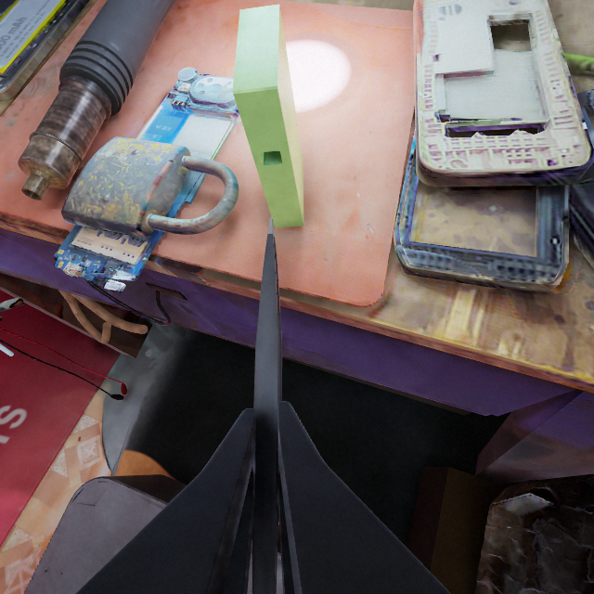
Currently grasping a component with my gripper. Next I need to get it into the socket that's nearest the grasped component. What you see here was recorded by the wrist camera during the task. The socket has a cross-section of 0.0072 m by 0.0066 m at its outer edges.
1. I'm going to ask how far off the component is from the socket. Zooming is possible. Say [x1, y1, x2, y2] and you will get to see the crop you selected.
[170, 120, 350, 300]
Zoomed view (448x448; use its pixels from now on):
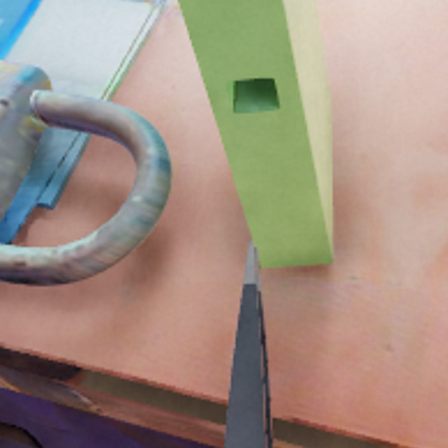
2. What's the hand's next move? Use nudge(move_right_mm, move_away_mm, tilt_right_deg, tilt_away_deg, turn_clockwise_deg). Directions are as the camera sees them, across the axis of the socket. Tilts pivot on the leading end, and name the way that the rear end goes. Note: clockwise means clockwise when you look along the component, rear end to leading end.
nudge(-0.6, -2.2, 0, -5, 6)
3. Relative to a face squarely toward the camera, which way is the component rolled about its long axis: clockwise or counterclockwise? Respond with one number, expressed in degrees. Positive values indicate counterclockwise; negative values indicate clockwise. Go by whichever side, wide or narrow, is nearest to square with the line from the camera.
18
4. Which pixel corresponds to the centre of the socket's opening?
(253, 96)
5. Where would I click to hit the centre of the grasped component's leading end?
(253, 244)
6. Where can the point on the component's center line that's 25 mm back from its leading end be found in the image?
(249, 413)
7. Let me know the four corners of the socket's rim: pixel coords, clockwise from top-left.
(224, 81), (273, 76), (281, 109), (233, 114)
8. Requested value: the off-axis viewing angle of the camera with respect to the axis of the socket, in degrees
46°
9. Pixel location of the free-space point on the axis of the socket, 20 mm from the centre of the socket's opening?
(250, 207)
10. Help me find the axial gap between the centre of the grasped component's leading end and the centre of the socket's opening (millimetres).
24.5 mm
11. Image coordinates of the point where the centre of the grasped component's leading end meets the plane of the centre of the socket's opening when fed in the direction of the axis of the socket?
(257, 107)
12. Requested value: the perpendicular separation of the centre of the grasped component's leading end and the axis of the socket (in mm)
2.3 mm
